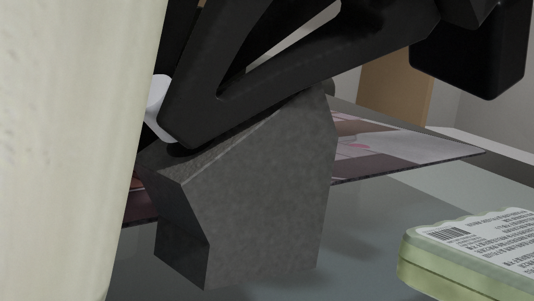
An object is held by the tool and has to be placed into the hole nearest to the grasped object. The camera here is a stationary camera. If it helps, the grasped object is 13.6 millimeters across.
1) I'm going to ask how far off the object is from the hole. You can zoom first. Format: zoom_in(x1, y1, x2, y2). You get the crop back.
zoom_in(130, 50, 260, 180)
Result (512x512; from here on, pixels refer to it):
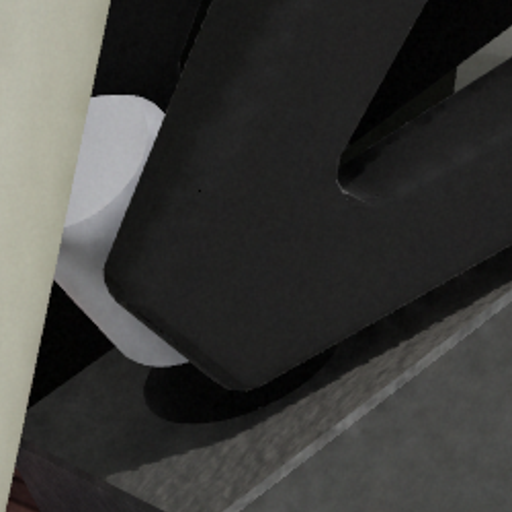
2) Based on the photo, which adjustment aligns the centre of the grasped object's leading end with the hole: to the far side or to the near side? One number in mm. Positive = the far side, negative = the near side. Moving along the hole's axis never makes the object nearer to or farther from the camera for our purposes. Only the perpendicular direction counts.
2
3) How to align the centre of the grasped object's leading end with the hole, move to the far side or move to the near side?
far side
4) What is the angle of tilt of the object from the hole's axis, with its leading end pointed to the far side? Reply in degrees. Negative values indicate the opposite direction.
16
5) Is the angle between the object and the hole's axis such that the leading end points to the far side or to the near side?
far side
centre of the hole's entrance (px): (242, 358)
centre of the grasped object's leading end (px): (190, 285)
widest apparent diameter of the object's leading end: 191 px
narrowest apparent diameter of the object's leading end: 128 px
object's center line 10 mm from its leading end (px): (113, 200)
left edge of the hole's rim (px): (143, 403)
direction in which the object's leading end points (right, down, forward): [0.42, 0.53, 0.74]
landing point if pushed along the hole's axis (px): (232, 375)
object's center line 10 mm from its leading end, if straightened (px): (134, 163)
